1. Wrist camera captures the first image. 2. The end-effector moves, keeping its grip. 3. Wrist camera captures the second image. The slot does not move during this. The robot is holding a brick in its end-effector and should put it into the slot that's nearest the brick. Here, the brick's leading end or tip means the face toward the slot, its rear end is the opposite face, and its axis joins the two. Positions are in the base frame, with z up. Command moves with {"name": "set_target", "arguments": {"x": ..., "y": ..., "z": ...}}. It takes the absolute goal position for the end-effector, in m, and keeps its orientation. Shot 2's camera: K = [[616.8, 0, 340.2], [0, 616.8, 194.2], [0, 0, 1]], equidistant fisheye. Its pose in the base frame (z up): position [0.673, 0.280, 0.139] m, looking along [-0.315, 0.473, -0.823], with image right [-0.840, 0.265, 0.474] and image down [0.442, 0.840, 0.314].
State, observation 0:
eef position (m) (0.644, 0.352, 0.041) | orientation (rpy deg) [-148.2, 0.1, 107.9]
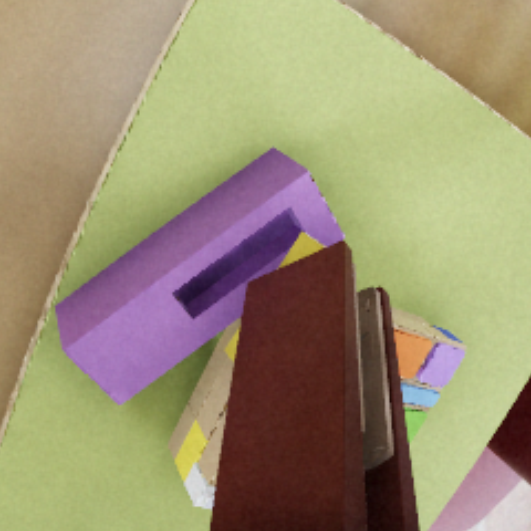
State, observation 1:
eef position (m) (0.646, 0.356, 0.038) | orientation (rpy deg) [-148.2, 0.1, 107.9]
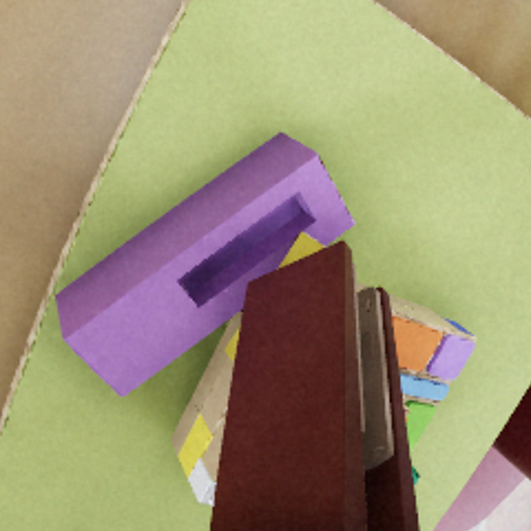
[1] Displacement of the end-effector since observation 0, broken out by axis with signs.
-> (0.002, 0.004, -0.003)

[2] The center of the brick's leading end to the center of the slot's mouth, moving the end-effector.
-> {"name": "set_target", "arguments": {"x": 0.647, "y": 0.344, "z": 0.034}}
